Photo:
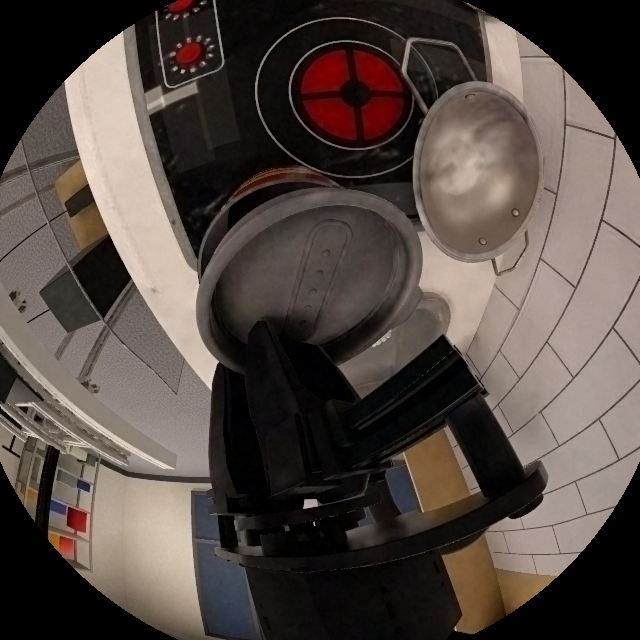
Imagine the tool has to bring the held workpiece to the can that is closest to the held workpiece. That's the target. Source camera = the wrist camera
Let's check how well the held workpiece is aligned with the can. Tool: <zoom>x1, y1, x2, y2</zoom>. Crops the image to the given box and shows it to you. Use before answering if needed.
<zoom>70, 60, 450, 440</zoom>
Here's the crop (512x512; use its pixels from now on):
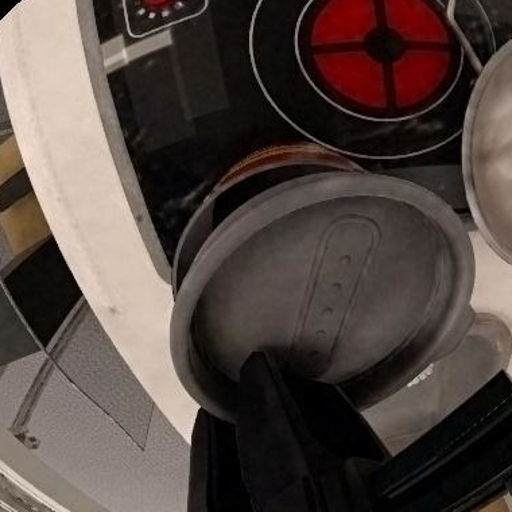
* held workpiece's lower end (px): [324, 308]
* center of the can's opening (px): [304, 294]
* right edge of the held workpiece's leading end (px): [441, 270]
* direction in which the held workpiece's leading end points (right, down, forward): [-0.36, -0.70, 0.61]
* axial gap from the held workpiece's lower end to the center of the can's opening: 8.9 mm
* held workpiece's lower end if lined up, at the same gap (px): [307, 314]
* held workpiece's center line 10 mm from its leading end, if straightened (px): [331, 336]
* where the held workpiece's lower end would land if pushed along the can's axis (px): [319, 288]
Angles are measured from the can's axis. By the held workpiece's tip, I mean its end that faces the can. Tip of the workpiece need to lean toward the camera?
No
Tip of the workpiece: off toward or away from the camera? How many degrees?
Toward, 8°
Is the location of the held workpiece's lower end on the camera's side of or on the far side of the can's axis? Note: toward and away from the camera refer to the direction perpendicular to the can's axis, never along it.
camera's side
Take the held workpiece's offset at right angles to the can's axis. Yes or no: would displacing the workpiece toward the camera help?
No
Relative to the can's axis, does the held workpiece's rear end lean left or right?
right
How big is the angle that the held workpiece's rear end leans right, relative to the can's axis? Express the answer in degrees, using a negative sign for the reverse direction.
+10
